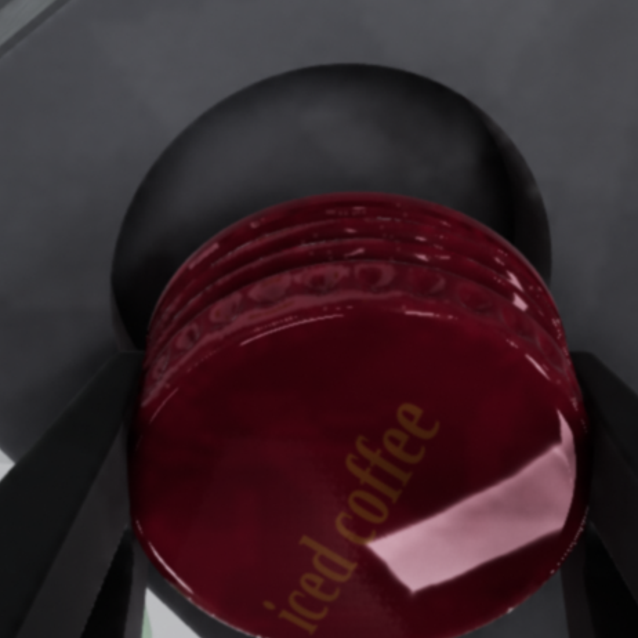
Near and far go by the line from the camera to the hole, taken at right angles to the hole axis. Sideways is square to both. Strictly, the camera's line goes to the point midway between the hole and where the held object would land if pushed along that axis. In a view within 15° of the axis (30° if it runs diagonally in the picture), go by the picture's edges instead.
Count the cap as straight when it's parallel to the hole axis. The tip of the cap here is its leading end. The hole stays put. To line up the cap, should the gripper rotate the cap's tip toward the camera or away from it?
Rotate the tip 8° away from the camera.

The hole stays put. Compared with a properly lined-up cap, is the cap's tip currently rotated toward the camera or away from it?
The tip is rotated 8° toward the camera.

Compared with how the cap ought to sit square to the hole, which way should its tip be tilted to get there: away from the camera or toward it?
Away from the camera

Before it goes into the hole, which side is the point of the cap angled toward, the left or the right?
It's angled toward the right.

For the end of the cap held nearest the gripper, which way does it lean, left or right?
left

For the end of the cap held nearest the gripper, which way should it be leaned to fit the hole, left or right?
right

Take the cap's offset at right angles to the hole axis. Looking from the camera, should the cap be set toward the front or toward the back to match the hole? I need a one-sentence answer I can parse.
It should be set toward the front.

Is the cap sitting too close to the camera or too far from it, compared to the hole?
Too far
